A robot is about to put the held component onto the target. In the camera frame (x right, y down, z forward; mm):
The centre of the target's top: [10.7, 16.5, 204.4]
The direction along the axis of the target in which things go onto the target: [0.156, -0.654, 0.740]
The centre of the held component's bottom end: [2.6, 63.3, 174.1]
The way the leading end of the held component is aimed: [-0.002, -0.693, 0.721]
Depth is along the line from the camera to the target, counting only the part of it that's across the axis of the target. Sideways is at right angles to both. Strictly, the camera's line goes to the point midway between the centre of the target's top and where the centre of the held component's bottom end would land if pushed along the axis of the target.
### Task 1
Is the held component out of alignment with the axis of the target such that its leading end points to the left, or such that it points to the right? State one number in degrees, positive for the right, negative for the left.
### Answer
-9
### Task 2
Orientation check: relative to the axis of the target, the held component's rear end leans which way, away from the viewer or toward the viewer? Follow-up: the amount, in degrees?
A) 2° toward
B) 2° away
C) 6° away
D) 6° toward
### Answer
B
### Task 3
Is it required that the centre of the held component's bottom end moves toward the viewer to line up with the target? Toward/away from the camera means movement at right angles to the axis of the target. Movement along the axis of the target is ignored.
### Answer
Yes
